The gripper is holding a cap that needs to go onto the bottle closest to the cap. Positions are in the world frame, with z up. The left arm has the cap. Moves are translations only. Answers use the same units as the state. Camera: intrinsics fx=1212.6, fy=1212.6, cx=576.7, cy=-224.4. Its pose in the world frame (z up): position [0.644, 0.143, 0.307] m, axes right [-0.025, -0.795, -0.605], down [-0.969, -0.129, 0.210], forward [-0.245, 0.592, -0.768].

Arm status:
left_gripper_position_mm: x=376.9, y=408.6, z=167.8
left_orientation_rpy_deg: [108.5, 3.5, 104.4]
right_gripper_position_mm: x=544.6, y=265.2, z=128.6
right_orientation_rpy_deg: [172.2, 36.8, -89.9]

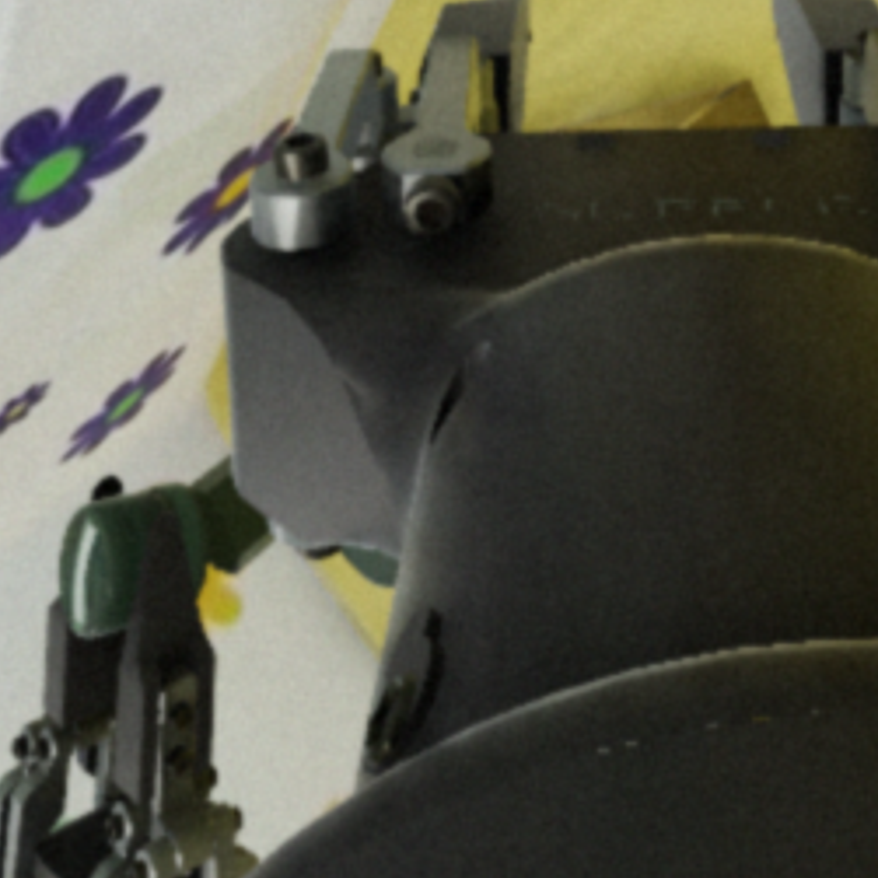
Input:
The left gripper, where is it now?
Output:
x=376.9, y=408.6, z=167.8
